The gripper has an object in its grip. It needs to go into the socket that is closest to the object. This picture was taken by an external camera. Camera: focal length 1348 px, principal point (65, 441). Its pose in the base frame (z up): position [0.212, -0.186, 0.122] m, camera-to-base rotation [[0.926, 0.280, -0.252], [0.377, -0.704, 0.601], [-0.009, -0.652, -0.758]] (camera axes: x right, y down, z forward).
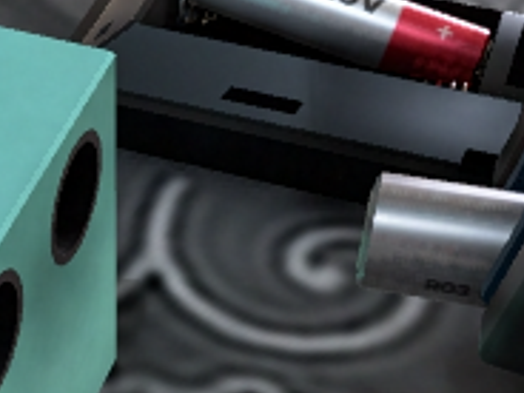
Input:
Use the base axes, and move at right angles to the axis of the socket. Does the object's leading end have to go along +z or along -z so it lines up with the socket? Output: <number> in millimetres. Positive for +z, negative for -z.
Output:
-6
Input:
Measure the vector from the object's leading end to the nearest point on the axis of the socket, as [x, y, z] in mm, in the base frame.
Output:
[0.0, 1.3, -5.8]
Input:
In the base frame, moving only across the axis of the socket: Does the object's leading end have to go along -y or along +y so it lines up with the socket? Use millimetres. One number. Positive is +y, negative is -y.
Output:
1
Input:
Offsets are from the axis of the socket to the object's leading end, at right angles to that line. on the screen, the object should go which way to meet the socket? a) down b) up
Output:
a
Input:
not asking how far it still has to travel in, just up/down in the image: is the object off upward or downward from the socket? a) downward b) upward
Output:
b
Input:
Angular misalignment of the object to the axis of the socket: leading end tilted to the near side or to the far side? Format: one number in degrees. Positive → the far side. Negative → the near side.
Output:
-5
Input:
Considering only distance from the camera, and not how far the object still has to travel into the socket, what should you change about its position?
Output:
Move it farther from the camera
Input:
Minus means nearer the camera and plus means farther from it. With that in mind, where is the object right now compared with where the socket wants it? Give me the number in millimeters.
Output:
-5 mm
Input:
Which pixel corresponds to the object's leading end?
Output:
(363, 229)
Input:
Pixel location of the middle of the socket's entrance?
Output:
(77, 198)
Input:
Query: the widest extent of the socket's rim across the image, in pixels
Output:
116
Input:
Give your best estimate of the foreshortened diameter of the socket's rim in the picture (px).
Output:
33
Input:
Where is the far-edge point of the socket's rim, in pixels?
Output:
(92, 201)
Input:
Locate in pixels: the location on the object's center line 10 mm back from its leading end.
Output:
(478, 247)
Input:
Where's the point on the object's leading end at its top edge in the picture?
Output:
(374, 170)
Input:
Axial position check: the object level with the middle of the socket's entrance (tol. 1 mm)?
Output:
no
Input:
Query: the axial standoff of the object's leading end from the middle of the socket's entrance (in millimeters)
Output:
28
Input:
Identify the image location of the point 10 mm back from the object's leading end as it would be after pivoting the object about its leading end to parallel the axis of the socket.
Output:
(476, 256)
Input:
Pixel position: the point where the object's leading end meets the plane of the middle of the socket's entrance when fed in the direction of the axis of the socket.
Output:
(71, 157)
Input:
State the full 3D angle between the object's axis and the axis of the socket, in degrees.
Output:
7
